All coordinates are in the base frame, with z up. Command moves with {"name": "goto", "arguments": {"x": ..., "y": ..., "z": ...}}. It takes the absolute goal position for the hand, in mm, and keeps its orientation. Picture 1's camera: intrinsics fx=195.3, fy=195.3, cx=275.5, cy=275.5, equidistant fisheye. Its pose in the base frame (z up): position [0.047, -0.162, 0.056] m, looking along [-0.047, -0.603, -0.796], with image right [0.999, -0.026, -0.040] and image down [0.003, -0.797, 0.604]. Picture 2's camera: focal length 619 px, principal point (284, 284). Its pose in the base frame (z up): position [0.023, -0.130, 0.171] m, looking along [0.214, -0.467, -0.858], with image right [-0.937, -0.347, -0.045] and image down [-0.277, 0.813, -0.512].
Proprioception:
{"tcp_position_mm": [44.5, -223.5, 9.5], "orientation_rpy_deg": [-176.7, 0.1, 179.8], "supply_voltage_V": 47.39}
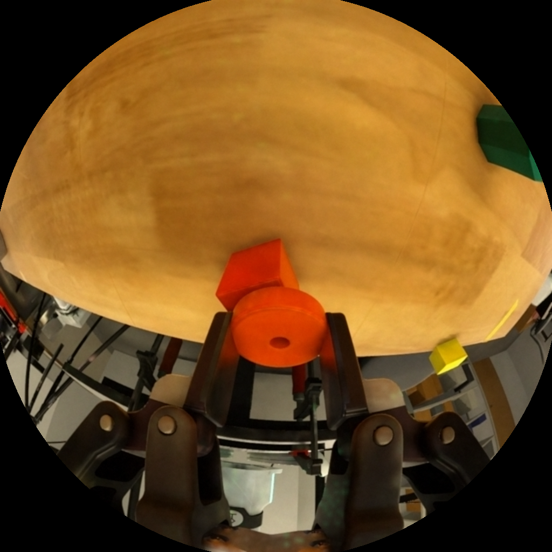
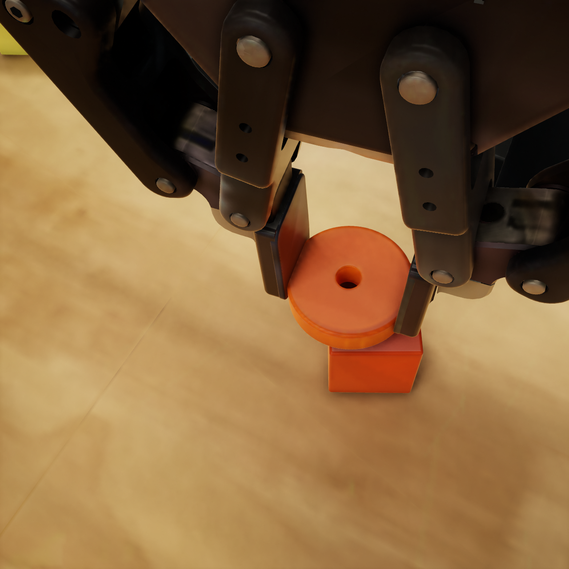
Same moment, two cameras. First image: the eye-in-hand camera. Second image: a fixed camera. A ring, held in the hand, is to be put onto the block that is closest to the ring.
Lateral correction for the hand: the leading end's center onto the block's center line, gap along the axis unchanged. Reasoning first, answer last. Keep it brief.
Now at [44.5, -223.5, 9.5]
Move by [-7.8, -1.4, 0.0]
x: 44.5 - 7.8 = 36.7
y: -223.5 - 1.4 = -224.9
z: 9.5 + 0.0 = 9.5
Answer: {"name": "goto", "arguments": {"x": 36.7, "y": -224.9, "z": 9.5}}
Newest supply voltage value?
47.39 V
